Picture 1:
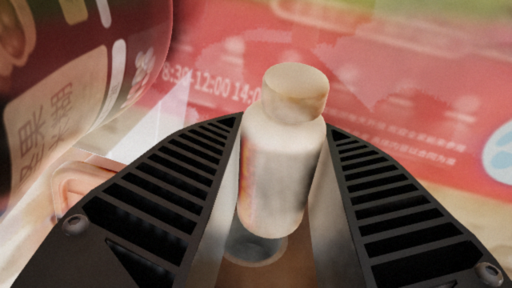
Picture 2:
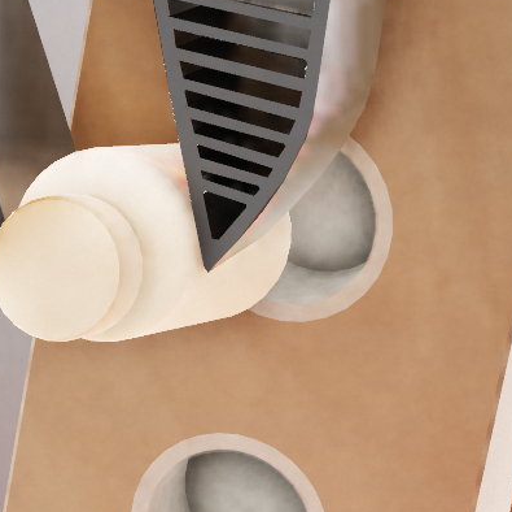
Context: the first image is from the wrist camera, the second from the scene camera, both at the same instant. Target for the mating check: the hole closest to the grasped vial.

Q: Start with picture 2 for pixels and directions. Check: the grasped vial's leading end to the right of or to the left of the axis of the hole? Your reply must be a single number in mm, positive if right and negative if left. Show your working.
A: Leading end at (211, 230), hole at (289, 218)
Gap along the axis ≈ 14.8 mm
Pushed straight in, it lands at (246, 201)
Its miss has a component of 42.6 px left
Scale that way ≈ 7.96 px/mm
Offset = 42.6 / 7.96 = 5.4 mm
Answer: -5.4
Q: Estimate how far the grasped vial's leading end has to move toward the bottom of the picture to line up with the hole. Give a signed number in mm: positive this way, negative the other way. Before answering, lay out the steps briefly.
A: Leading end at (211, 230), hole at (289, 218)
Gap along the axis ≈ 14.8 mm
Pushed straight in, it lands at (246, 201)
Its miss has a component of 14.8 px toward the top of the picture
Scale that way ≈ 8.03 px/mm
Offset = 14.8 / 8.03 = 1.8 mm
Answer: 1.8
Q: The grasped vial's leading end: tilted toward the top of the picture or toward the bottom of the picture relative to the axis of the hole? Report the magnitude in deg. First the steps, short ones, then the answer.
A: Leading end at (211, 230)
30 mm back along its center line: (122, 244)
If it were straight, that would be at (131, 297)
The difference has a component of 50.8 px toward the top of the picture
At about 8.98 px/mm, that's 50.8 / 8.98 = 5.7 mm
Its tail end leans asin(5.7 / 30) = 11° that way, so its leading end points toward the bottom of the picture
Answer: Down, 11°
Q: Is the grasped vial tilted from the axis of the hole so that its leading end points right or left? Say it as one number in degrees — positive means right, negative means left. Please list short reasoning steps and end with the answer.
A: Leading end at (211, 230)
30 mm back along its center line: (122, 244)
If it were straight, that would be at (131, 297)
The difference has a component of 9.0 px left
At about 8.86 px/mm, that's 9.0 / 8.86 = 1.0 mm
Its tail end leans asin(1.0 / 30) = 2° that way, so its leading end points right
Answer: 2
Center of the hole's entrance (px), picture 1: (250, 235)
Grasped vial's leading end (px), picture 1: (269, 212)
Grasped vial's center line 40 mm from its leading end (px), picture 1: (286, 111)
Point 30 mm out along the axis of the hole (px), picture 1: (260, 165)
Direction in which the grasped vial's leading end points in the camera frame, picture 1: [-0.07, 0.73, 0.68]
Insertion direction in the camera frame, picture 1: [-0.10, 0.84, 0.53]
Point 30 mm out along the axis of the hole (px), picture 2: (218, 281)
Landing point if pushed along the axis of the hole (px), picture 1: (264, 244)
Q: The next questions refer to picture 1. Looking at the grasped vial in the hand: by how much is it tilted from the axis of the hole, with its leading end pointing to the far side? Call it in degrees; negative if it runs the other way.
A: 11
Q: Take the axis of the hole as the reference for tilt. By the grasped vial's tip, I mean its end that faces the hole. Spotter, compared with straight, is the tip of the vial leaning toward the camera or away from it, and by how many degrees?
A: Away from the camera, 11°
